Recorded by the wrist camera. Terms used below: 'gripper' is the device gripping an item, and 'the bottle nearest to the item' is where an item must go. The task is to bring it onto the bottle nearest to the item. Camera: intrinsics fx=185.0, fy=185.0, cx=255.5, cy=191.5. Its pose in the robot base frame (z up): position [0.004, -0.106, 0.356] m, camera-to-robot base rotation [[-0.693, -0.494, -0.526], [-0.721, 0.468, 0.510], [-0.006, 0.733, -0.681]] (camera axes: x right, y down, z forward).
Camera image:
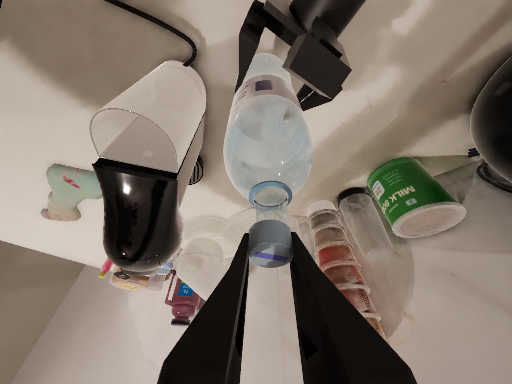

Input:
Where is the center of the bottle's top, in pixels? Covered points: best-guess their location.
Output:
(271,218)
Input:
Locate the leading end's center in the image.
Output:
(269,233)
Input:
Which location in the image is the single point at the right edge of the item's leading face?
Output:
(291,233)
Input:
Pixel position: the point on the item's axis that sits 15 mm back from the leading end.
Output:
(270,253)
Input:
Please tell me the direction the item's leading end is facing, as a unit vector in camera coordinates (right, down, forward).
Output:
[0.02, -0.64, 0.77]
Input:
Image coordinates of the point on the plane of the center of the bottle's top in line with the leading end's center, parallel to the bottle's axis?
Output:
(269,223)
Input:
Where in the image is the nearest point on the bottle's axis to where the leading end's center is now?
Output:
(272,229)
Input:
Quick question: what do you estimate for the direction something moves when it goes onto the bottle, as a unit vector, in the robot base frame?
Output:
[0.00, 0.00, -1.00]
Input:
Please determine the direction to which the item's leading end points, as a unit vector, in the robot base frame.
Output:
[-0.11, 0.08, -0.99]
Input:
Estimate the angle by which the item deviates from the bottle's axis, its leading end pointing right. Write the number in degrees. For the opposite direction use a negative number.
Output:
0
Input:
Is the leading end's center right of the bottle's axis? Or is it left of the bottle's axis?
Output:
Left
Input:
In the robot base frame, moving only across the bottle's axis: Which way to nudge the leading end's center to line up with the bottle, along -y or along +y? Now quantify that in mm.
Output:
-y, 5.0 mm
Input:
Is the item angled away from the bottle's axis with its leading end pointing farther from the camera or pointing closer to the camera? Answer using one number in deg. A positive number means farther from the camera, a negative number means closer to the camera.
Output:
8
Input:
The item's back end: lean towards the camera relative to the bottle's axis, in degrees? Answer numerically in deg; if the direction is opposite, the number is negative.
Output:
8
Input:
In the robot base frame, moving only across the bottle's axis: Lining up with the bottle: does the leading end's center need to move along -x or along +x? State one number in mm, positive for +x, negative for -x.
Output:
3.1
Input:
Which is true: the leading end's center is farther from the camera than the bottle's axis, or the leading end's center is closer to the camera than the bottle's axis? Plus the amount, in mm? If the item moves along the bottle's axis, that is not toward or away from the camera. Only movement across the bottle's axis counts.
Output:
Farther, 5.6 mm
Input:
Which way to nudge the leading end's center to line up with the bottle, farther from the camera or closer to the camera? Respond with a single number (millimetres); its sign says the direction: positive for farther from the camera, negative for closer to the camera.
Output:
-5.6
